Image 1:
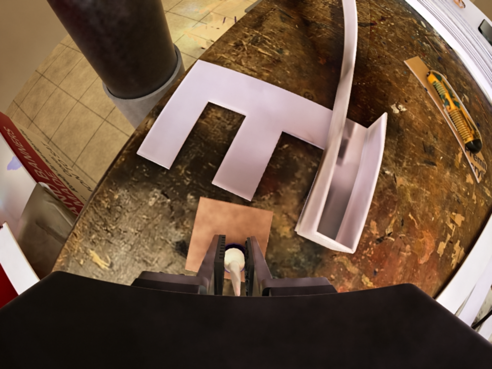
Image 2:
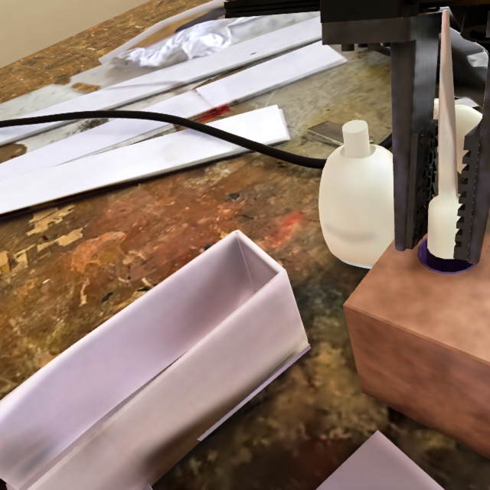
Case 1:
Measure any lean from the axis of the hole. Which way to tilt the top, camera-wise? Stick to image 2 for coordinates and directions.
Toward the camera.
